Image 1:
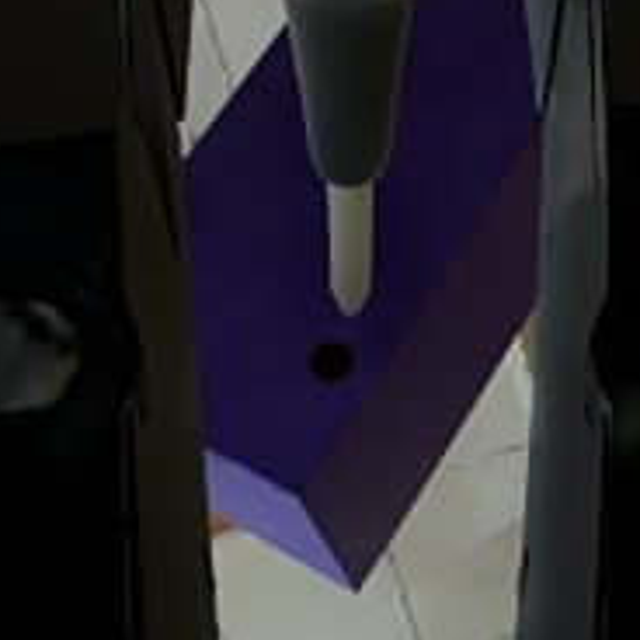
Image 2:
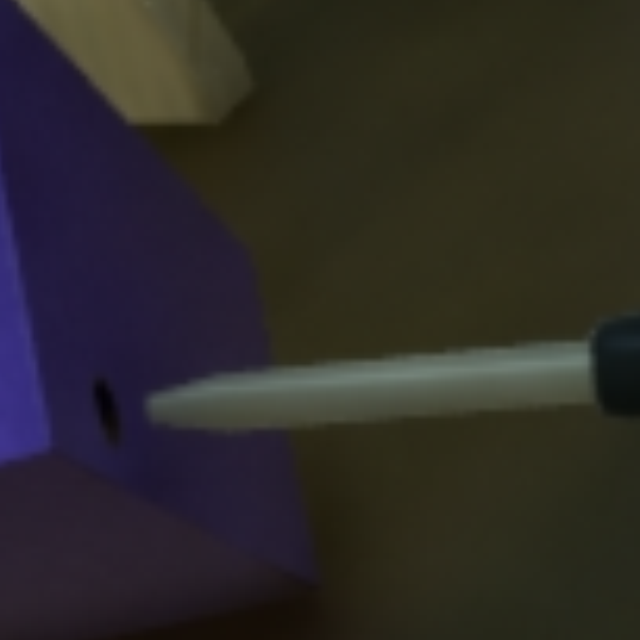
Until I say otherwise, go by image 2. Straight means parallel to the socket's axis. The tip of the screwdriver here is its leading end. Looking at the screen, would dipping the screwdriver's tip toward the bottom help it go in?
Yes
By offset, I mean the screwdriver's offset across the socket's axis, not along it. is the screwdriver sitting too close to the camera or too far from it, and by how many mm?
too far from the camera, 7.1 mm
